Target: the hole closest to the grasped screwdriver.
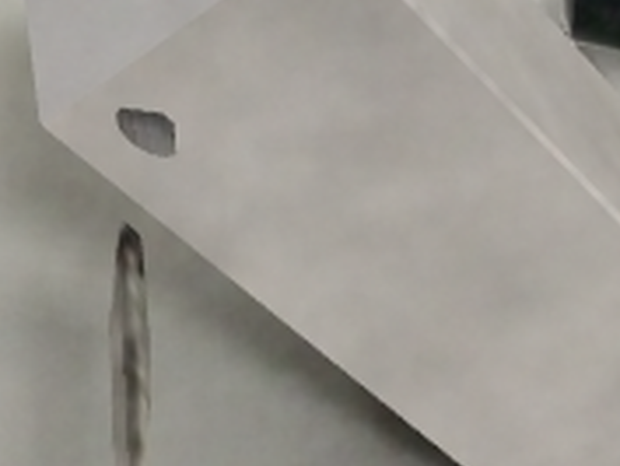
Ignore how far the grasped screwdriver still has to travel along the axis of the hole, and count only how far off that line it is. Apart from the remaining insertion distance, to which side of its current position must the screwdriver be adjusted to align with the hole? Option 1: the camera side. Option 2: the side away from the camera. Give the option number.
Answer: 1
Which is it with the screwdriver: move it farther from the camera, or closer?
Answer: Move it closer to the camera, 11.4 mm.
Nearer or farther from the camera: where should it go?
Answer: nearer
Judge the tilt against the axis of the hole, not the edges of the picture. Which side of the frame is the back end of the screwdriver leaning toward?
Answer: Left
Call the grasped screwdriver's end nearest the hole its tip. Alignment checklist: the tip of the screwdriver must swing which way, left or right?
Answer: left
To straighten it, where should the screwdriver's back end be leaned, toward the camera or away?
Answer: It should be leaned away from the camera.
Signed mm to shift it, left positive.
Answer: -3.3 mm
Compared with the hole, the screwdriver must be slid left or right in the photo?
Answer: Right
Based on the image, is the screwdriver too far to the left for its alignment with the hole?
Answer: Yes
